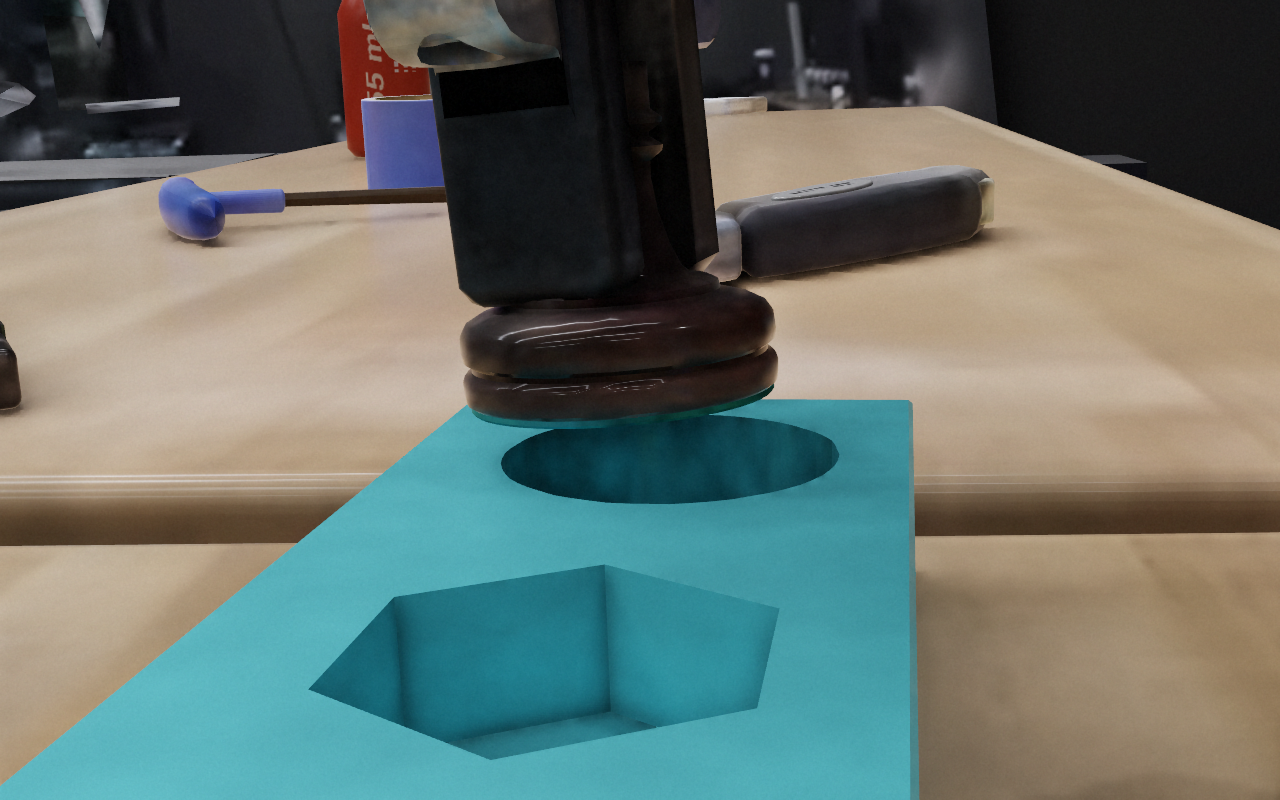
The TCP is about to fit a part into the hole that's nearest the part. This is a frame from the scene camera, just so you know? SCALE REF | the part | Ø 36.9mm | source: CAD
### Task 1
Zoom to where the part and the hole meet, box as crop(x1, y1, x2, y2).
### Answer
crop(150, 60, 880, 790)
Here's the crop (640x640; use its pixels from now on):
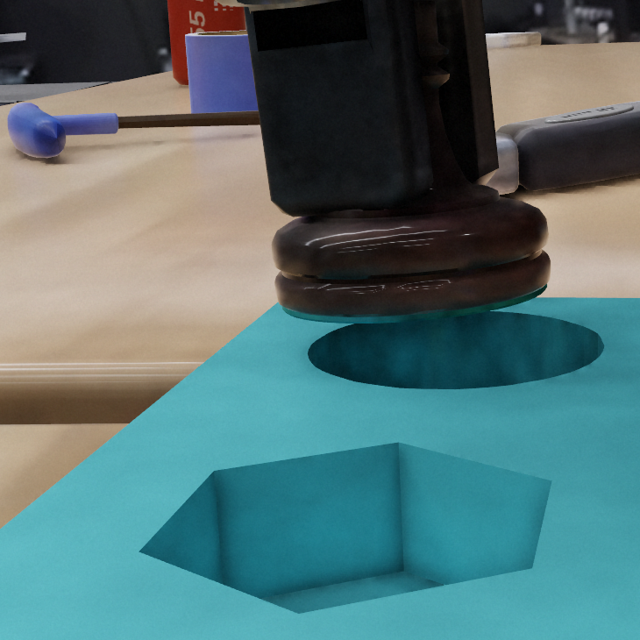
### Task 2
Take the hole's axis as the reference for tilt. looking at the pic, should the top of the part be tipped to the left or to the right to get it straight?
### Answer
right
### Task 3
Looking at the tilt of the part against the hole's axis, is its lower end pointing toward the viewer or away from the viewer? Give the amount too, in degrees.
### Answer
toward, 3°
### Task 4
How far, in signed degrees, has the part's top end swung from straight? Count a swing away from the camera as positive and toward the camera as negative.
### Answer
+3°
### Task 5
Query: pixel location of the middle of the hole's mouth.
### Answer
(454, 345)
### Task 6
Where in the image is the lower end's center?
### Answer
(414, 296)
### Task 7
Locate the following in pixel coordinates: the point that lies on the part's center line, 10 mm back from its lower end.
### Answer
(408, 222)
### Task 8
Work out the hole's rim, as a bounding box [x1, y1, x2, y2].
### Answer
[307, 310, 604, 389]
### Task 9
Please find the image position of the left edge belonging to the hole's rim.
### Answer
(305, 350)
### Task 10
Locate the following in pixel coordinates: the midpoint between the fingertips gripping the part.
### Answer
(390, 199)
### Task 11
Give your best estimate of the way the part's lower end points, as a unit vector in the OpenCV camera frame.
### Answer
[0.08, 0.98, 0.18]
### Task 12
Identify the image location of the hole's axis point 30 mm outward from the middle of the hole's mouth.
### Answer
(447, 121)
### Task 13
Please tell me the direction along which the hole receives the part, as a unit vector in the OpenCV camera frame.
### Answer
[0.04, 0.97, 0.23]
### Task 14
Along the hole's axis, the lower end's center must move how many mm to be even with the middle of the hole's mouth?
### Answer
6.8 mm
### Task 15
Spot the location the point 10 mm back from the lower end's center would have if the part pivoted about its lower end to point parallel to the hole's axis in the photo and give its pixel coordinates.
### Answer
(412, 223)
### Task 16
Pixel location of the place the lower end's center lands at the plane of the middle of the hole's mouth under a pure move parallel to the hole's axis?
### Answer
(416, 345)
